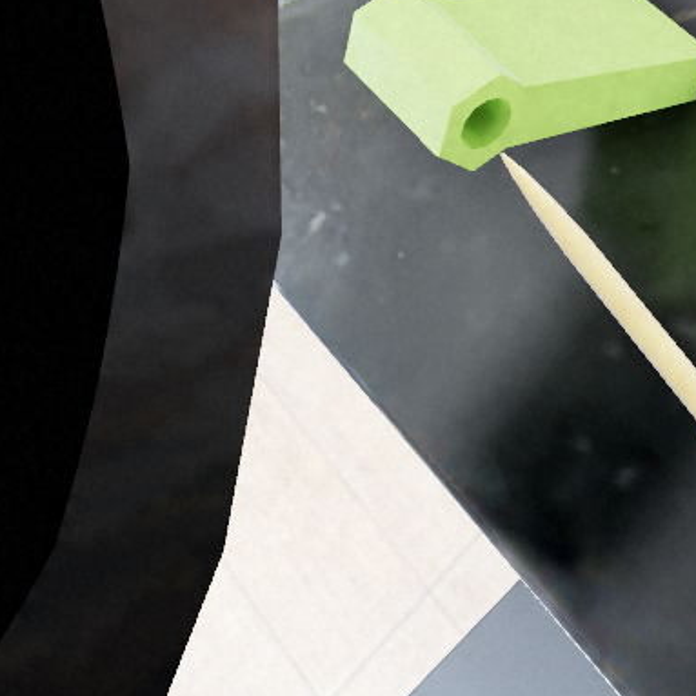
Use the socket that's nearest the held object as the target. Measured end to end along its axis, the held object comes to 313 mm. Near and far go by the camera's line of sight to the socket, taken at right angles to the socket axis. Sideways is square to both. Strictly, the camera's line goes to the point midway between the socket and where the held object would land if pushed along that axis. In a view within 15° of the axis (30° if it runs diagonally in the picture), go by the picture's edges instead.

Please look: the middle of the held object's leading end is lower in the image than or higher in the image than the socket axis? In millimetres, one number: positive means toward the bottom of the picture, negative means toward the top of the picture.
1.7

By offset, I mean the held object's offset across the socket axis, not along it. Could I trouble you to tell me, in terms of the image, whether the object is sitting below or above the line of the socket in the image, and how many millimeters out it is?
Below, 1.7 mm

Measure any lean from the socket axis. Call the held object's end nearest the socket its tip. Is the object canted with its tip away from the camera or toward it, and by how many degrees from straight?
Tip away from the camera, 4°

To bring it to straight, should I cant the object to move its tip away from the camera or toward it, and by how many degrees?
Tip toward the camera, 4°

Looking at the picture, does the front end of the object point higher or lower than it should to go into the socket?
higher

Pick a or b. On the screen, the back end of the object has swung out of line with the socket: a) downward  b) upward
a

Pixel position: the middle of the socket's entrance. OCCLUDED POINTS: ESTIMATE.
(486, 123)

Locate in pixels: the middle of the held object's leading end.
(502, 154)

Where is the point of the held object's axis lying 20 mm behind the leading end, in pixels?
(571, 236)

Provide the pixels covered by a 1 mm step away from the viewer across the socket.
3.8

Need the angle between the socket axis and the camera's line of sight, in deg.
53 degrees

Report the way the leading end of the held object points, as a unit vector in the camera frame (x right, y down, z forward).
[-0.49, -0.64, 0.58]

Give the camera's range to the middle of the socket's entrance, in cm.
22.6 cm

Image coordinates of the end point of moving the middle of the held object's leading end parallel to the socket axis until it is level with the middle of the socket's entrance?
(478, 130)

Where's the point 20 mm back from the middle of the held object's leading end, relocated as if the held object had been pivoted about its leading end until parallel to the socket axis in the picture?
(581, 232)
